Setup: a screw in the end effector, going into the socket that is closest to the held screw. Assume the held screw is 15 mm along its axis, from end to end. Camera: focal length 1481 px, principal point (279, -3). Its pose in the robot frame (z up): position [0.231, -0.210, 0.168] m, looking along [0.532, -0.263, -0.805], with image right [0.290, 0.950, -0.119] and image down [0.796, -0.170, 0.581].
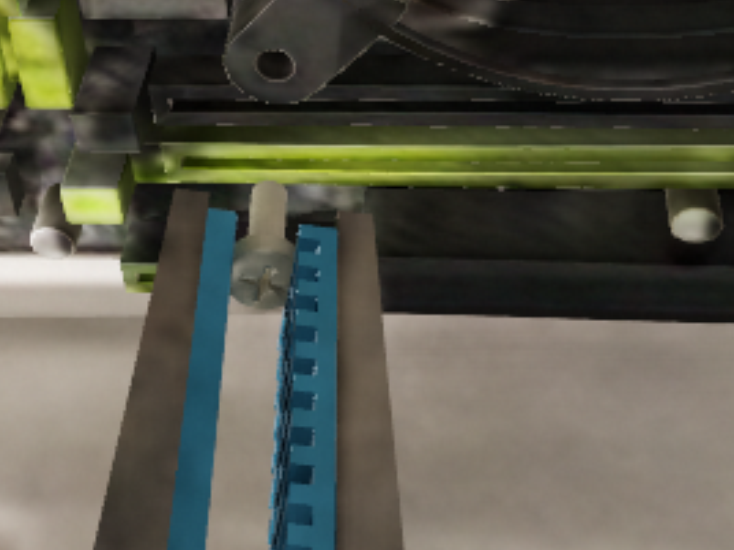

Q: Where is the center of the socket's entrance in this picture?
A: (274, 65)

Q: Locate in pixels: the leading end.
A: (269, 192)

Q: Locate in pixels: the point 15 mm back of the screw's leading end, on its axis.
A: (263, 282)

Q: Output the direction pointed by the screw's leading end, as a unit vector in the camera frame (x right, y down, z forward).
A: [0.04, -0.51, 0.86]

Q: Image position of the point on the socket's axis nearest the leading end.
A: (263, 125)

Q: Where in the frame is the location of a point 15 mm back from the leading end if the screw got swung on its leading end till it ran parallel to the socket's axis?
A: (251, 292)

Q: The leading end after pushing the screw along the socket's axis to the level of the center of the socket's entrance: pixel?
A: (280, 131)

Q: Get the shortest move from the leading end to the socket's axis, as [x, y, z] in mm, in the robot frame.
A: [-9.5, 2.2, 0.0]

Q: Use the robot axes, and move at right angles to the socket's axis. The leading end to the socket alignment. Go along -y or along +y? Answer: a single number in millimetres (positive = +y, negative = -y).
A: 2.2

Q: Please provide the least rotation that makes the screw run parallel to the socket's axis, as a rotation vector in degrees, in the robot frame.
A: [6, 4, 0]

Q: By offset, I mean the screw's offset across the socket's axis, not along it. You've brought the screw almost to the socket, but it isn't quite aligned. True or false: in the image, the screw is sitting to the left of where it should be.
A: False

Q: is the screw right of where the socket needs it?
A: yes

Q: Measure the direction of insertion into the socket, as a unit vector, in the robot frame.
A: [0.00, 0.00, -1.00]

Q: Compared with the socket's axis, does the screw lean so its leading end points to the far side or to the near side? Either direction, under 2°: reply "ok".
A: far side

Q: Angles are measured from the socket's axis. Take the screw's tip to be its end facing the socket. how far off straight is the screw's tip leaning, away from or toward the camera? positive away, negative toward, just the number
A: +6.0°

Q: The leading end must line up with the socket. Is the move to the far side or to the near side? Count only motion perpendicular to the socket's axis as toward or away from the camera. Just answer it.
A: near side

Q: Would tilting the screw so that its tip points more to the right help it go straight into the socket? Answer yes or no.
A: yes

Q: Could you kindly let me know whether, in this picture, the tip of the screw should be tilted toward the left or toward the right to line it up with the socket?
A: The tip should be tilted toward the right.
